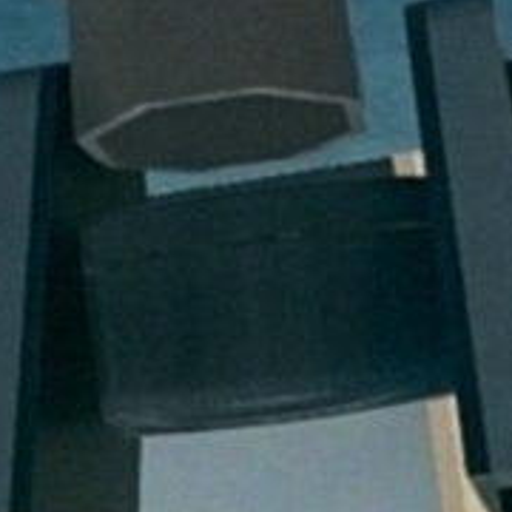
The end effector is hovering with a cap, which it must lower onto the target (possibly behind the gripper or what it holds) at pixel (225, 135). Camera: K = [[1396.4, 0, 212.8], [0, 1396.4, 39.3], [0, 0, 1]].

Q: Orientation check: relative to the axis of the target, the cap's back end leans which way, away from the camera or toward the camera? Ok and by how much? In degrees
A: away, 7 degrees
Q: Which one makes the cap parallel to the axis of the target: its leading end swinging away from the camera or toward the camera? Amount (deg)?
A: away, 7 degrees
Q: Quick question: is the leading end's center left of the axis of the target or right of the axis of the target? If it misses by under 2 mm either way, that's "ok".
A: right
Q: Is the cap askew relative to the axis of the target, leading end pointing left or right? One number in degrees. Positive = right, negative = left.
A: -1
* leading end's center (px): (264, 205)
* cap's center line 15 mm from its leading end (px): (289, 396)
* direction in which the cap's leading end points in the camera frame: [-0.12, -0.97, 0.21]
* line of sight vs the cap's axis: 85 degrees
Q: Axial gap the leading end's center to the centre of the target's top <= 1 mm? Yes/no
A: no
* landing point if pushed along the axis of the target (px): (256, 132)
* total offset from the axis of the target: 2.5 mm
